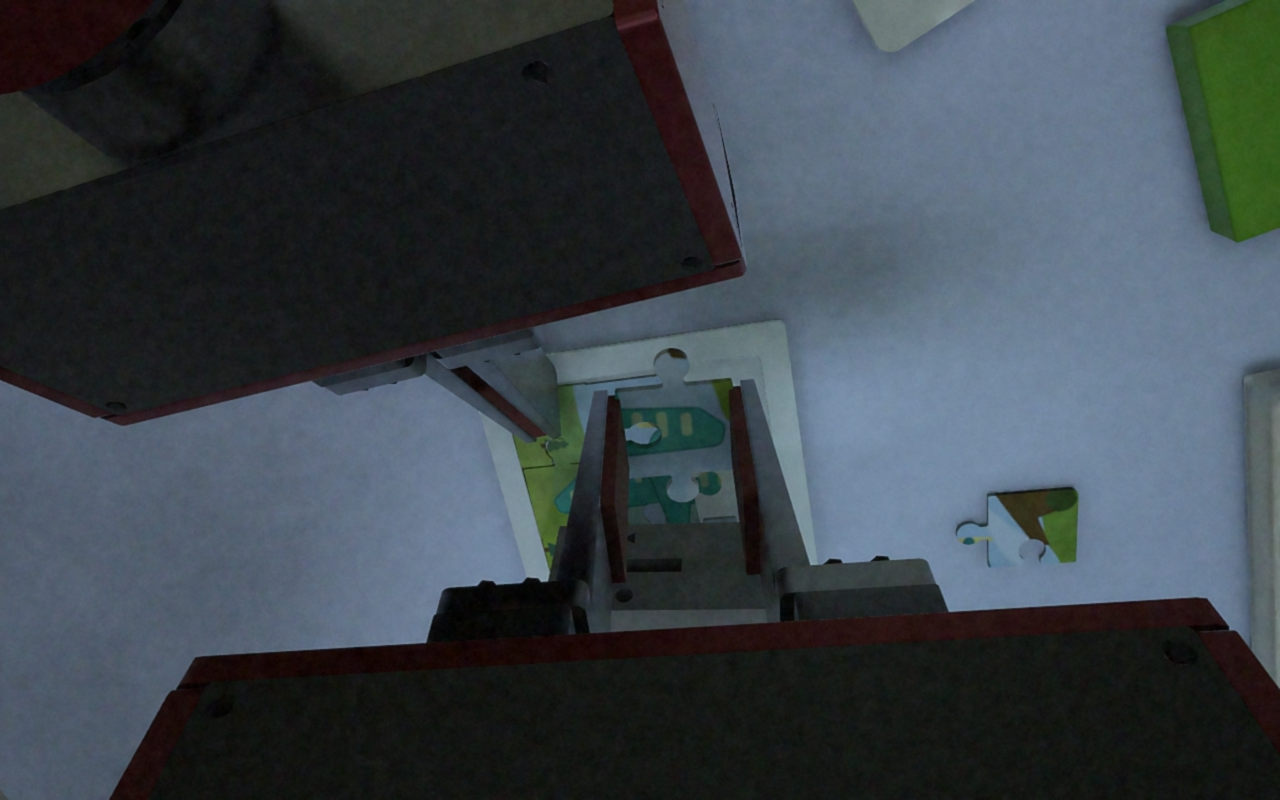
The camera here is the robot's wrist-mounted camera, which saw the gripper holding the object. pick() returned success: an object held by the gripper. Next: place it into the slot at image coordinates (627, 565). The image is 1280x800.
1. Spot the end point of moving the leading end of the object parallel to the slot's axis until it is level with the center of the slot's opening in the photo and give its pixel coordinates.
(691, 564)
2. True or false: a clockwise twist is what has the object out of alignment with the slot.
False
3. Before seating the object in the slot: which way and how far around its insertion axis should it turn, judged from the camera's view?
clockwise 6°
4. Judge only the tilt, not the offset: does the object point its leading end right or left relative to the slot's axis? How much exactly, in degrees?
1° left
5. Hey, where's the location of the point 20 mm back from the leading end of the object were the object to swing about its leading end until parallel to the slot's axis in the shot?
(676, 443)
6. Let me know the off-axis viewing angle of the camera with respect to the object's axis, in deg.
45
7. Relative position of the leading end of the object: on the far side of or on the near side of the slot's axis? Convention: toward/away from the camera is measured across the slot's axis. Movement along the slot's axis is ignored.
near side
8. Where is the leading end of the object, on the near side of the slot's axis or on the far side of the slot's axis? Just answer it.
near side
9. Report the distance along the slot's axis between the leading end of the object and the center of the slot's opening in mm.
26.1 mm
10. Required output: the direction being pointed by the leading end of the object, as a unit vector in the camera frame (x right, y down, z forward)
[0.10, 0.78, 0.62]
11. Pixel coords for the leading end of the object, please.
(683, 499)
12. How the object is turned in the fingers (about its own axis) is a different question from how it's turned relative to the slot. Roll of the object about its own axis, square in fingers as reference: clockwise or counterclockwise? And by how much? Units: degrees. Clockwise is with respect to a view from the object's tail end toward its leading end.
1° counterclockwise
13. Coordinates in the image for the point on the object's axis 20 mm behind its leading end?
(678, 443)
